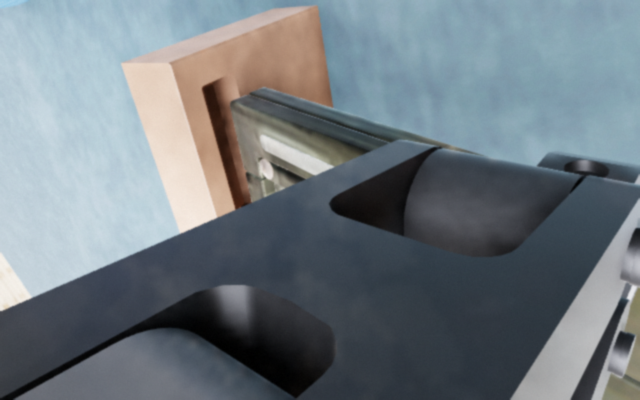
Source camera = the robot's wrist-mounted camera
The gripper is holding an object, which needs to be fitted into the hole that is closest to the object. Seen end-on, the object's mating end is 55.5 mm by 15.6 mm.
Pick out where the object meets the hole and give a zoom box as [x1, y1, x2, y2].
[150, 0, 410, 260]
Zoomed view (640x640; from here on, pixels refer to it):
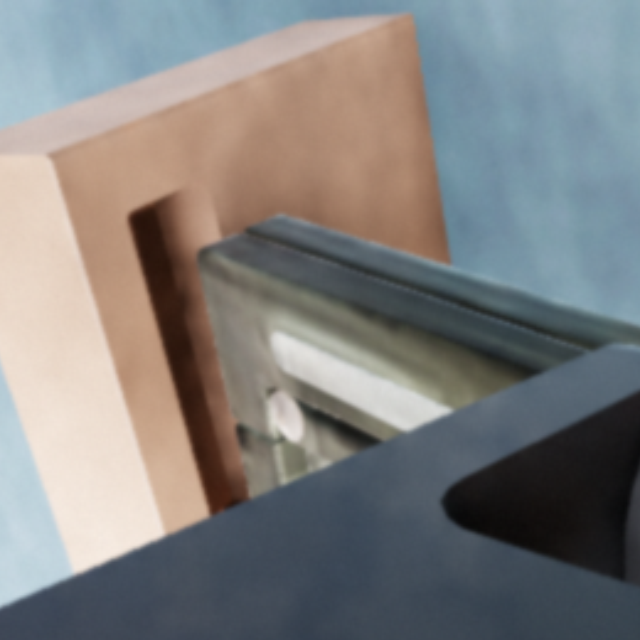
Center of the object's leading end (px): [273, 401]
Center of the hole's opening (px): [215, 378]
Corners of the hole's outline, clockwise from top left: [126, 214], [206, 177], [287, 511], [223, 563]
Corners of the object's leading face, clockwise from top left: [190, 245], [281, 211], [341, 528], [265, 570]
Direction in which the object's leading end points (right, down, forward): [-0.64, -0.33, 0.69]
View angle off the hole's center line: 47.2 degrees
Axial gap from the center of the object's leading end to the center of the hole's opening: 5.3 mm
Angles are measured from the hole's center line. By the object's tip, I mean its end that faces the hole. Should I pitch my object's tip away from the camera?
No.
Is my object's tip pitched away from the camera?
Yes.
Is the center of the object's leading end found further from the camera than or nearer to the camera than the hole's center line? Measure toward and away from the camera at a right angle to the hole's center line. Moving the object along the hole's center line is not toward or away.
Further
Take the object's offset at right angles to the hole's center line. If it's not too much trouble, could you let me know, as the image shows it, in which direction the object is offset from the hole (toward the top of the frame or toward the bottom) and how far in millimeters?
Toward the bottom of the frame, 2.2 mm
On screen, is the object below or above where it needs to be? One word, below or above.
below
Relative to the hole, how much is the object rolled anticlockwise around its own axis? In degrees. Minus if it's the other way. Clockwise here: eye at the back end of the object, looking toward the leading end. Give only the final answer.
0.7
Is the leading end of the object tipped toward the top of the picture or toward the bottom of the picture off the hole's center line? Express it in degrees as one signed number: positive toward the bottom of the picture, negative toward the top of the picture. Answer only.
-11.4
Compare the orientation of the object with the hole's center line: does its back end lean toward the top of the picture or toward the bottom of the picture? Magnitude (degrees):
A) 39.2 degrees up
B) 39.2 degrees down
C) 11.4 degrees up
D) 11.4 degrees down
D
